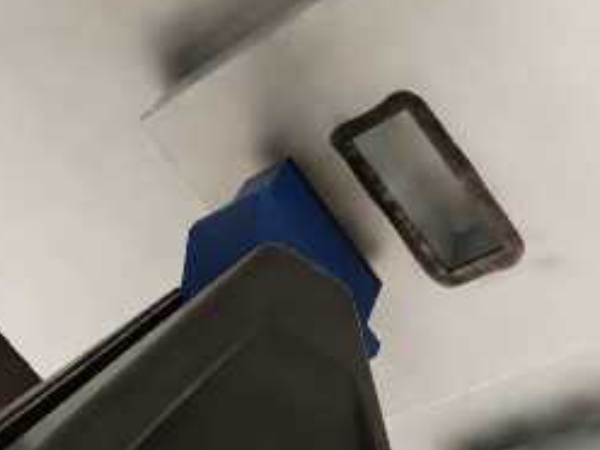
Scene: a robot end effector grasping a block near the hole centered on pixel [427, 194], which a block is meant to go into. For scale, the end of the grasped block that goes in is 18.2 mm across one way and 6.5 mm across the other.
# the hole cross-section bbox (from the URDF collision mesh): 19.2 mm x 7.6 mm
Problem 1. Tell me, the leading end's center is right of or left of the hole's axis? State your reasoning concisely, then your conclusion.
Leading end at (314, 232), hole at (427, 194)
Gap along the axis ≈ 2.5 mm
Pushed straight in, it lands at (320, 220)
Its miss has a component of 89.7 px left
Scale that way ≈ 9.08 px/mm
Offset = 89.7 / 9.08 = 9.9 mm
Answer: left
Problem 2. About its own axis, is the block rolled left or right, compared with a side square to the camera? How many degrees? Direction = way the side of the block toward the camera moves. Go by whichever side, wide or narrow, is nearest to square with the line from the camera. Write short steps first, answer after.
Across its leading end, its midline runs from (267, 168) to (359, 293)
Square to the camera, that would run from (243, 194) to (387, 270)
So it's rolled about 31° right
Answer: right, 31°
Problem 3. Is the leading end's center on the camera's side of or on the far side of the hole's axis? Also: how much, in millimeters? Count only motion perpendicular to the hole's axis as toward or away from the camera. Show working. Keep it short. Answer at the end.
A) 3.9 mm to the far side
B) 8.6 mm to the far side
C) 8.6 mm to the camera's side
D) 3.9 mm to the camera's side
Leading end at (314, 232), hole at (427, 194)
Gap along the axis ≈ 2.5 mm
Pushed straight in, it lands at (320, 220)
Its miss has a component of 65.0 px away from the camera
Scale that way ≈ 7.58 px/mm
Offset = 65.0 / 7.58 = 8.6 mm
Answer: B
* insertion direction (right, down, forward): [0.30, -0.46, 0.83]
